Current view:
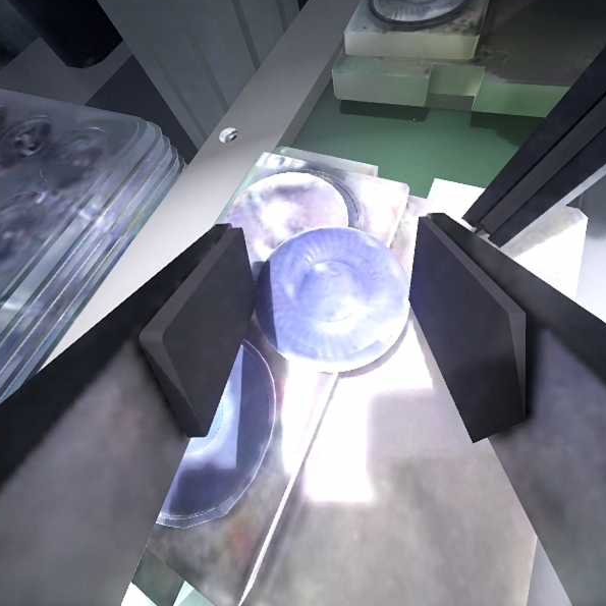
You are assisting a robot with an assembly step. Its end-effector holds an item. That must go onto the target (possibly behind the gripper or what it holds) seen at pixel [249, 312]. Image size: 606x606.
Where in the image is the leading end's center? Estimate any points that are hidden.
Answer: [330, 291]
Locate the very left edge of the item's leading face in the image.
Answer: [254, 293]
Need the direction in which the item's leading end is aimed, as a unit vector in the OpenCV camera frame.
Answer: [0.07, 0.40, 0.91]
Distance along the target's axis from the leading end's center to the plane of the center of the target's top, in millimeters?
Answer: 4.1 mm
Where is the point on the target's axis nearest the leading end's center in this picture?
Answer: [244, 308]
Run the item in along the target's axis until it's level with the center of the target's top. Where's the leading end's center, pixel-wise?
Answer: [332, 295]
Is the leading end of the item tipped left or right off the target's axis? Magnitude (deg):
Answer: left, 5.3°
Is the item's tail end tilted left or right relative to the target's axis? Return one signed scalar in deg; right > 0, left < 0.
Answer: 5.3
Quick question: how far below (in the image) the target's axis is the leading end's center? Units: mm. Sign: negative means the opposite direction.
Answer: -3.8
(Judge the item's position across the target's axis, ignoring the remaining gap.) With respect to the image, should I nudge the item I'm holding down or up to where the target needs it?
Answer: down
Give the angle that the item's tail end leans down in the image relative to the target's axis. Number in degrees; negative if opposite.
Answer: -0.5
